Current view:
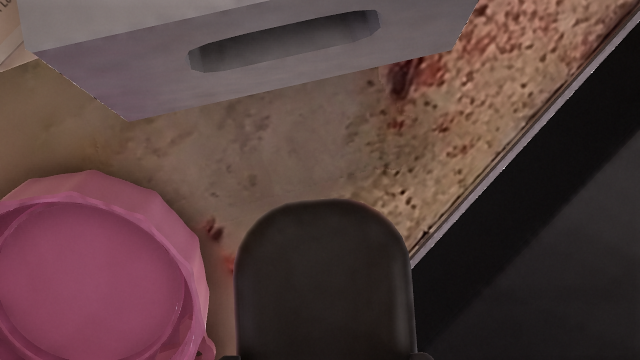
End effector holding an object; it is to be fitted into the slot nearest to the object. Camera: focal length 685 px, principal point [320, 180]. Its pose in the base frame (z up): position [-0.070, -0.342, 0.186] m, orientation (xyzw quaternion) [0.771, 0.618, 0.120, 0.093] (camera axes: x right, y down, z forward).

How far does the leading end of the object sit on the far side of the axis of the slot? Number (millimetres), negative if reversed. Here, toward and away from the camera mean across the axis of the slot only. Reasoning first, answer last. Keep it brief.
Leading end at [317, 200], slot at [284, 42]
Gap along the axis ≈ 24.4 mm
Pushed straight in, it lands at [286, 61]
Its miss has a component of 18.9 px further from the camera
Scale that way ≈ 1.96 px/mm
Offset = 18.9 / 1.96 = 9.6 mm
So: 9.6
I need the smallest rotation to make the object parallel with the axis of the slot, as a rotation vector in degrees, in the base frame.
[-4, -1, 8]
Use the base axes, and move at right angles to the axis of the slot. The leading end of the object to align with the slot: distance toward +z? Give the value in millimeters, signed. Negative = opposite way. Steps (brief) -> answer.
Move to the right ≈ 0.4 mm, along [0.00, 1.00, 0.00]
Move further from the camera ≈ -9.6 mm, along [0.42, 0.00, -0.91]
z: 0.4 × 0.0 + -9.6 × -0.91 = 8.7 mm
So: 8.7
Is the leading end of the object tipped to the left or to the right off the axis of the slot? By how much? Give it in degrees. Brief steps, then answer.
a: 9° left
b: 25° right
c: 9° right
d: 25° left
Leading end at [317, 200]
20 mm back along its center line: [325, 323]
If it were straight, that would be at [344, 320]
The difference has a component of 19.6 px to the left
At about 6.18 px/mm, that's 19.6 / 6.18 = 3.2 mm
Its rear end leans asin(3.2 / 20) = 9° that way, so its leading end points to the right
So: c
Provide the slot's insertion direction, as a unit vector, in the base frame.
[-0.91, 0.00, -0.42]
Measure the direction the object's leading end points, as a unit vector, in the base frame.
[-0.90, 0.16, -0.40]
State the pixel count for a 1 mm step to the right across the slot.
6.4
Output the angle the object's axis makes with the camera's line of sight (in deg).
85°
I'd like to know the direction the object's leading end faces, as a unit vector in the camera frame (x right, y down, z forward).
[-0.06, -0.99, 0.12]
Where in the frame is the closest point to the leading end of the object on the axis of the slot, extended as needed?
[318, 193]
